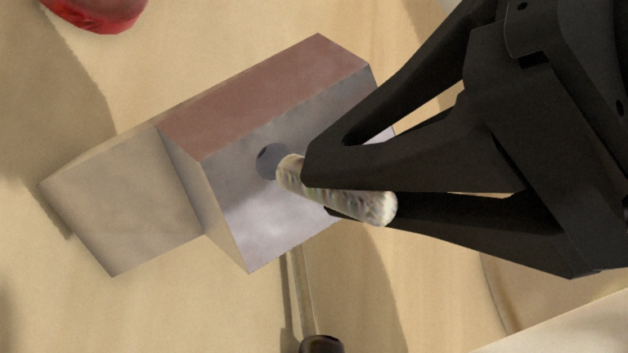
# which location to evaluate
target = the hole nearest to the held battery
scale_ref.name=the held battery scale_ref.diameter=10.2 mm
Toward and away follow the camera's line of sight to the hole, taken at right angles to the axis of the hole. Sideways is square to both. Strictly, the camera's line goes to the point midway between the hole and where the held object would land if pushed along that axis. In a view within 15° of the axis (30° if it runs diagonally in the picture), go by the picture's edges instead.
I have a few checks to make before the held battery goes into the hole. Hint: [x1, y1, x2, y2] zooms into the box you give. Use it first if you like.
[230, 90, 400, 260]
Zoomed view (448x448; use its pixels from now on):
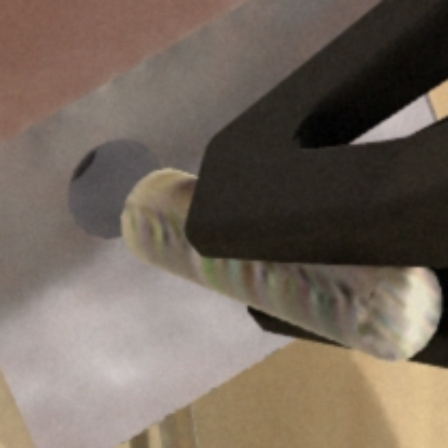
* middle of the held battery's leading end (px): (154, 213)
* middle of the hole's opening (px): (116, 189)
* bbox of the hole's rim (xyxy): [68, 138, 163, 239]
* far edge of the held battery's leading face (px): (185, 238)
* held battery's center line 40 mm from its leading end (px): (379, 302)
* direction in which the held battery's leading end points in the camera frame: [-0.56, -0.22, 0.80]
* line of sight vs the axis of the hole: 32°
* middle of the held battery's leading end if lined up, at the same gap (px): (173, 233)
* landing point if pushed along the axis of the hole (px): (97, 169)
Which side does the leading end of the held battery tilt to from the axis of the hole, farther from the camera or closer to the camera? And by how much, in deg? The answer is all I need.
closer, 3°
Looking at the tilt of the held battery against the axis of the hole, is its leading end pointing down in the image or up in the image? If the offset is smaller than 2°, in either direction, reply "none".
down
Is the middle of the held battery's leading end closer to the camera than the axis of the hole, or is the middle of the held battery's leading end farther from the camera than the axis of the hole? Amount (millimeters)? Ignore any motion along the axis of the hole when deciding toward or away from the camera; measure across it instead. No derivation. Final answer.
closer, 3.5 mm
